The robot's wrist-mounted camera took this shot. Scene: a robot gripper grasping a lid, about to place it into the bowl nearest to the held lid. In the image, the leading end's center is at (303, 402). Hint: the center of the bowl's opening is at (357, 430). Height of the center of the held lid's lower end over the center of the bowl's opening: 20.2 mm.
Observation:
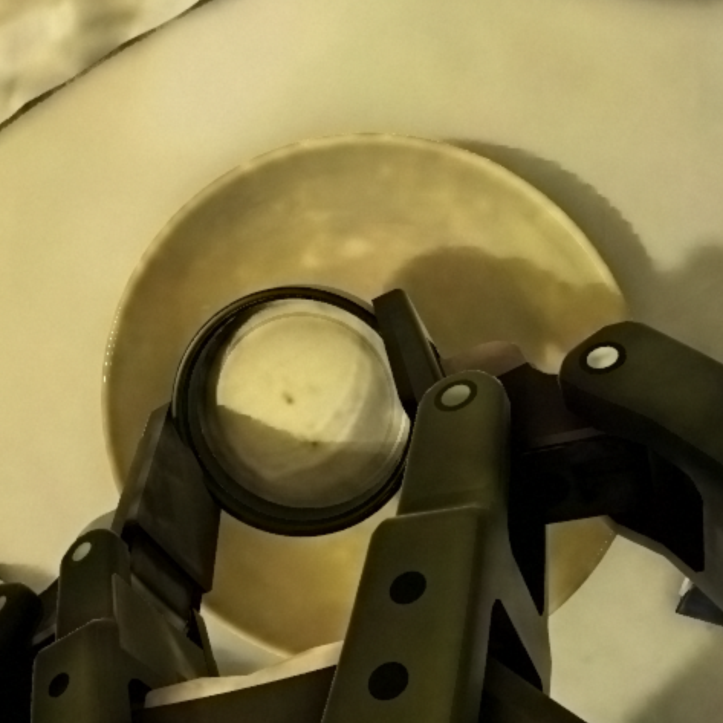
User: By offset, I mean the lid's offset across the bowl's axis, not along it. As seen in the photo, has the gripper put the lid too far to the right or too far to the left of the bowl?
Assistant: It has put it too far to the left.

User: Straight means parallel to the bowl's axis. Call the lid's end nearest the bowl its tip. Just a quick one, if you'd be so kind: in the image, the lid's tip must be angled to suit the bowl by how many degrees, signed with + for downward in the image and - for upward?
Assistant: +4°

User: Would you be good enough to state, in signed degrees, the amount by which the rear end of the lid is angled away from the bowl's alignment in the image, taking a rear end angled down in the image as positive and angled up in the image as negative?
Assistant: +4°

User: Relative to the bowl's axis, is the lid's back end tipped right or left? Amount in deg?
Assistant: right, 3°

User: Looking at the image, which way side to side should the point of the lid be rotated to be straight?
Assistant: Right

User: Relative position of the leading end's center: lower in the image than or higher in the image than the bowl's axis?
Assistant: higher

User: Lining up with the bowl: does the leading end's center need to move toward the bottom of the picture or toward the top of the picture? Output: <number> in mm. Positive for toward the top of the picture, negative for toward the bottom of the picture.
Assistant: -10.4

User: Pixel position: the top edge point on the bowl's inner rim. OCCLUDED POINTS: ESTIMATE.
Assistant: (358, 142)

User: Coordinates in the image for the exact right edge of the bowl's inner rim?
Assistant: (638, 439)

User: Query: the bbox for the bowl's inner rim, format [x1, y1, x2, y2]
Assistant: [108, 142, 636, 667]

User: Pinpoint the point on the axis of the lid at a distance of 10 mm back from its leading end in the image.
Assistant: (294, 415)

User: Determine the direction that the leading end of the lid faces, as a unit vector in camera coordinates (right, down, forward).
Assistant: [0.18, -0.19, 0.96]

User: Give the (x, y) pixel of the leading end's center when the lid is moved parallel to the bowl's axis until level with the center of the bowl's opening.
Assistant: (323, 387)

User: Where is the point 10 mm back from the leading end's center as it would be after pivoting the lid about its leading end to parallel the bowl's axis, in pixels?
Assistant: (291, 412)
